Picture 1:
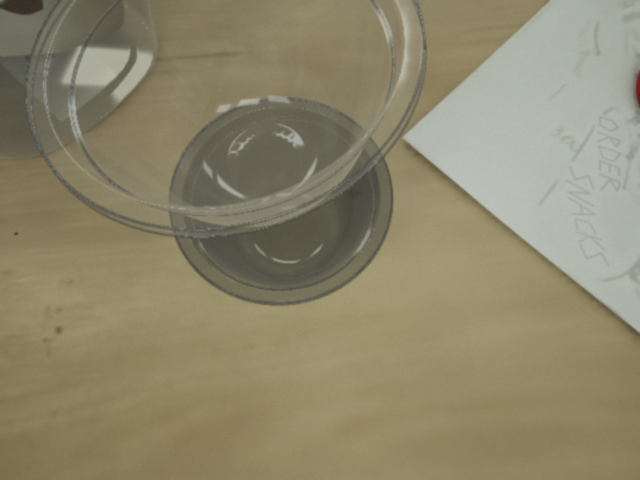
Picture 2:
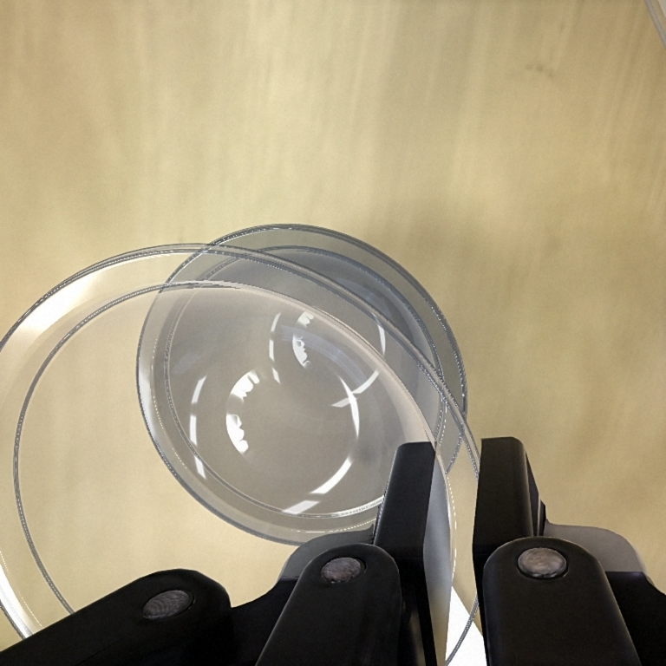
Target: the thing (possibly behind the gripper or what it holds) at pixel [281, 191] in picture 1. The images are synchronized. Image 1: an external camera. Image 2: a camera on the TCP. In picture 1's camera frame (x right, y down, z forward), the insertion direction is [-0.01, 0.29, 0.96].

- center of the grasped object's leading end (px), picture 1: (266, 158)
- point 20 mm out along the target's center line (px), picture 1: (276, 168)
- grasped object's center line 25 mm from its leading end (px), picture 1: (250, 117)
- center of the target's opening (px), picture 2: (291, 398)
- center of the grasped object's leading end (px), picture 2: (284, 420)
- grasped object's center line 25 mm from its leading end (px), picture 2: (254, 460)
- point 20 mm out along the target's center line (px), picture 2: (269, 426)
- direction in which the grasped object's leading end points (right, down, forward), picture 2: [0.19, -0.21, 0.96]
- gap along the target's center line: 21 mm
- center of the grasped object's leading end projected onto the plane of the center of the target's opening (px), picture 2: (306, 390)
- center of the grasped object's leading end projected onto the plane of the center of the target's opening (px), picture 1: (273, 183)

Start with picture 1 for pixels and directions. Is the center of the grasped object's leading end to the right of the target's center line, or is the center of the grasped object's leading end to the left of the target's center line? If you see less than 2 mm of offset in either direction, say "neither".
left

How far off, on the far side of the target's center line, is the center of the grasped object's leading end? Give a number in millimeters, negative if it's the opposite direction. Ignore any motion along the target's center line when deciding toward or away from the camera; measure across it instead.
+4

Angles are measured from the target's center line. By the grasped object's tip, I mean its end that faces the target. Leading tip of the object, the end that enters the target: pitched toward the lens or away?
Toward the lens

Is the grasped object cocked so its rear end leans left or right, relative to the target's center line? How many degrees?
left, 4°

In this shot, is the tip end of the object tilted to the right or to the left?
It's tilted to the right.

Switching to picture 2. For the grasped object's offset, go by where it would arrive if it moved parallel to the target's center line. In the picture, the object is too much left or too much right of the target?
Too much right

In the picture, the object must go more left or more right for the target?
More left
